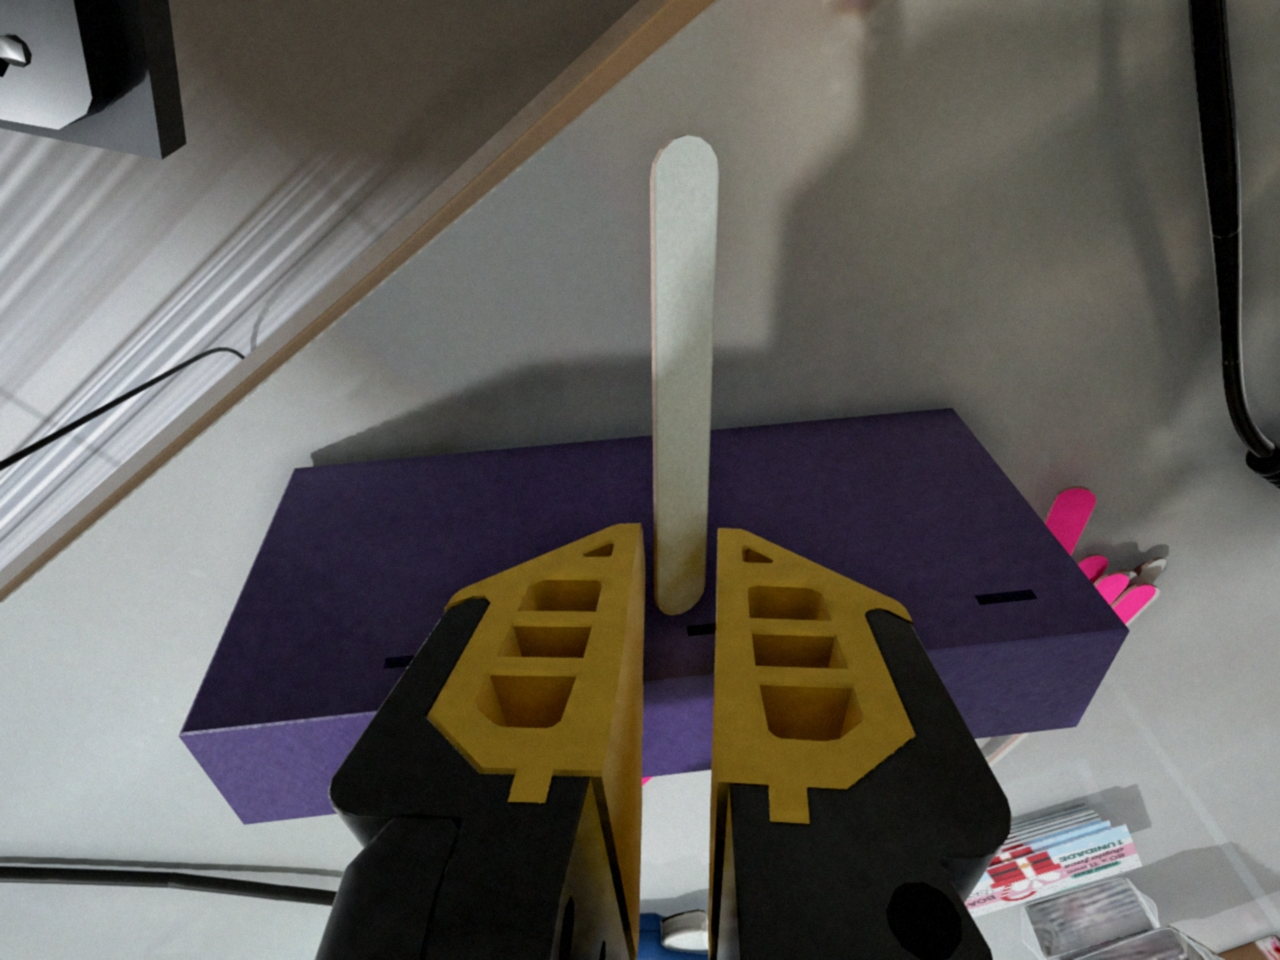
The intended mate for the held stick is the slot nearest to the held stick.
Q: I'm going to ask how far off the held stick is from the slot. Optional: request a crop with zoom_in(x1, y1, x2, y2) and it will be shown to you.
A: zoom_in(590, 460, 820, 690)
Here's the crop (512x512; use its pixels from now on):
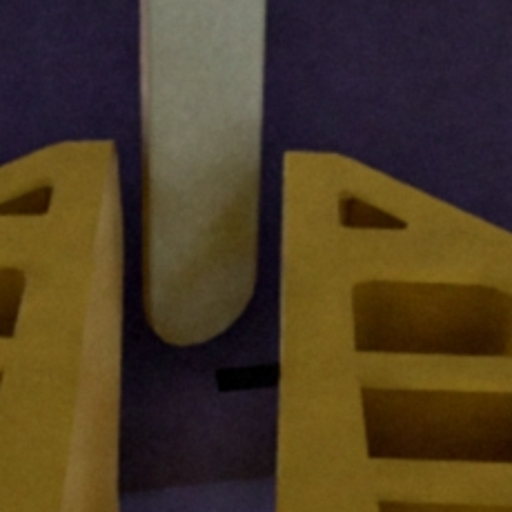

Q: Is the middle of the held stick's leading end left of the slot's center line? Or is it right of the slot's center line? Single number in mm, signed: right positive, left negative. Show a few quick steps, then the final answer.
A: Leading end at [200, 338], slot at [283, 373]
Gap along the axis ≈ 3.9 mm
Pushed straight in, it lands at [200, 369]
Its miss has a component of 83.4 px left
Scale that way ≈ 11.8 px/mm
Offset = 83.4 / 11.8 = 7.1 mm
Answer: -7.1

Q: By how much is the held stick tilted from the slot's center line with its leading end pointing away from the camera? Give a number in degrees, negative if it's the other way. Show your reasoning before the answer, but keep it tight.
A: Leading end at [200, 338]
30 mm back along its center line: [203, 28]
If it were straight, that would be at [197, 59]
The difference has a component of 34.6 px away from the camera
At about 8.44 px/mm, that's 34.6 / 8.44 = 4.1 mm
Its tail end leans asin(4.1 / 30) = 8° that way, so its leading end points towards the camera
Answer: -8

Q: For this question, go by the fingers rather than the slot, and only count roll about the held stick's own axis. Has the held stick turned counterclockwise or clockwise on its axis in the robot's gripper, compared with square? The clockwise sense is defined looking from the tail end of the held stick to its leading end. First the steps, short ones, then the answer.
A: Across its leading end, its midline runs from [162, 352] to [236, 324]
Square in the fingers, that would run from [157, 336] to [243, 339]
So it's rolled about 32° counterclockwise
Answer: Counterclockwise

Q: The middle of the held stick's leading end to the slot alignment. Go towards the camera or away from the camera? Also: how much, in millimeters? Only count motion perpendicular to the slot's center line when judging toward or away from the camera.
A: Towards, 0.2 mm

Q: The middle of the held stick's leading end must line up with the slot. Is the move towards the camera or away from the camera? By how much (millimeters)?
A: Towards, 0.2 mm

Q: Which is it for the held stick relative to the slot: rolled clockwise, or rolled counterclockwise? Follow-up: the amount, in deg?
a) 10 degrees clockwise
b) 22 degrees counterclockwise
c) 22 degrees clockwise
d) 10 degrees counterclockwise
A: b

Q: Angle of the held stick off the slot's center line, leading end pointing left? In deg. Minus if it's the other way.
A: 1
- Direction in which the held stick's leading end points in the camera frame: [0.02, 0.86, 0.51]
